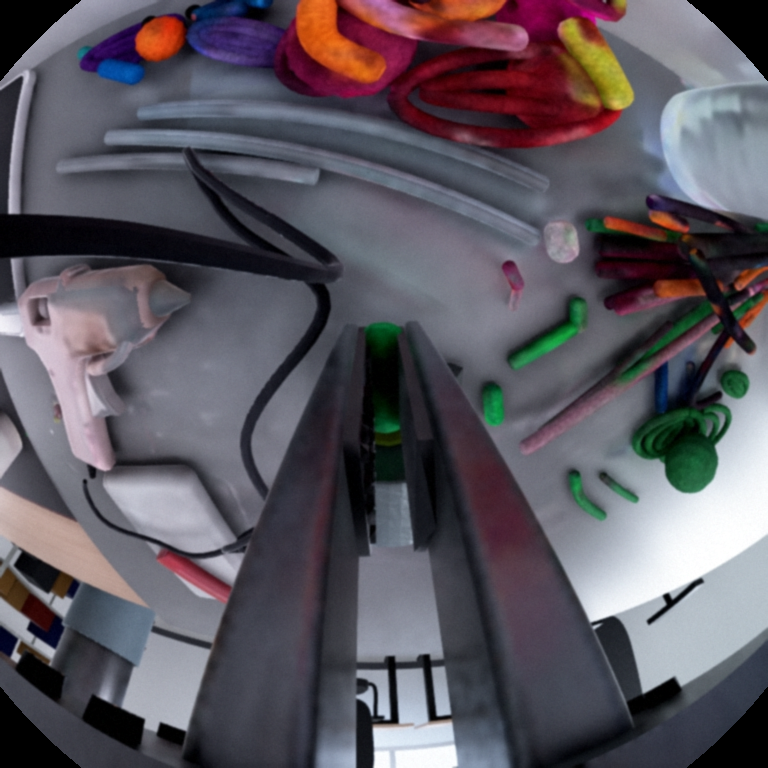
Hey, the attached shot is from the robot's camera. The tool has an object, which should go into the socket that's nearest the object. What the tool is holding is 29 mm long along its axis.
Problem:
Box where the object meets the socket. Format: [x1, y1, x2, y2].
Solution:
[220, 280, 480, 540]
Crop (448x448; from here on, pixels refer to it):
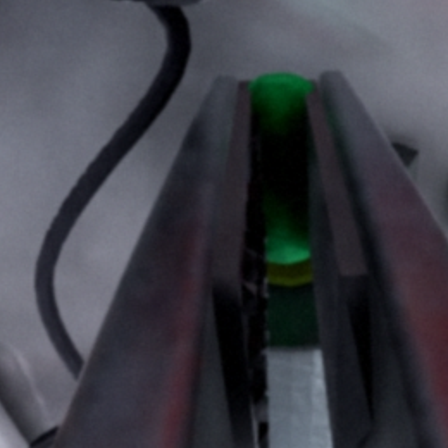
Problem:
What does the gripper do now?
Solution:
Swing the object's back end 4 degrees to the near side, pivoting on its leading end. Move the object 10 mm to the far side. Then guide it straight in.
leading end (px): [286, 253]
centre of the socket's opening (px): [287, 250]
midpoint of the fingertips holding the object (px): [281, 153]
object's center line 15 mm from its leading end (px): [282, 167]
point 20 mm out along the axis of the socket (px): [286, 150]
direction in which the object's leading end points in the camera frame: [0.04, 0.91, 0.41]
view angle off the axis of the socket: 55 degrees
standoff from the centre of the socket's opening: 7 mm
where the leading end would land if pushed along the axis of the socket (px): [286, 286]
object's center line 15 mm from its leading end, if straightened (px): [285, 170]
